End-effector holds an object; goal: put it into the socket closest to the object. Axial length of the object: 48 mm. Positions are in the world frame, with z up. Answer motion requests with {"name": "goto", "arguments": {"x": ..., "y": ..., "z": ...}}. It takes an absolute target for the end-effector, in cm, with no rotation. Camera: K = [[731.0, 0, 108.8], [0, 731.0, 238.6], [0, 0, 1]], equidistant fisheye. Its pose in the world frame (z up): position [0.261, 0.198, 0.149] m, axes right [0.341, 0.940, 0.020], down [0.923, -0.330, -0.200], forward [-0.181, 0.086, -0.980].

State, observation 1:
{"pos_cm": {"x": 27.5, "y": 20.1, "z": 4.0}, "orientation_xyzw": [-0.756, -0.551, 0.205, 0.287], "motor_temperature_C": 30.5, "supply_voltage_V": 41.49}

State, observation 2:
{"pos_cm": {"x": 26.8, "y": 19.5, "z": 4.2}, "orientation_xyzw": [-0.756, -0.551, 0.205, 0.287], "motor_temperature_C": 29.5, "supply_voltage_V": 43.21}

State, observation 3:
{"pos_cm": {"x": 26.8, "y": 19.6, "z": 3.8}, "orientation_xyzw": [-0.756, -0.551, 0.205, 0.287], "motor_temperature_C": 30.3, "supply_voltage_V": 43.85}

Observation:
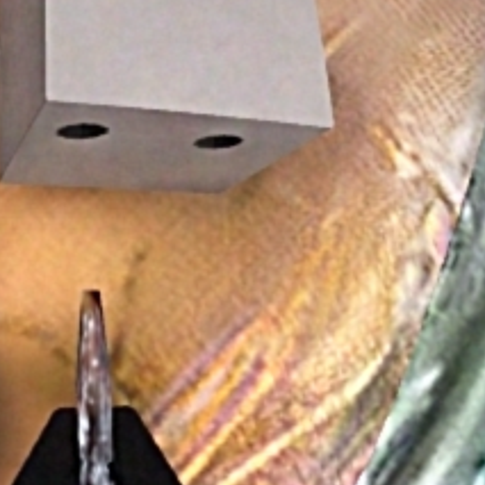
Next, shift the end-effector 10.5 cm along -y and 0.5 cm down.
{"name": "goto", "arguments": {"x": 26.8, "y": 9.1, "z": 3.3}}

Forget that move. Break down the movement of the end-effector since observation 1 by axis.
{"x": -0.7, "y": -0.5, "z": -0.2}

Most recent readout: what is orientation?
[-0.756, -0.551, 0.205, 0.287]
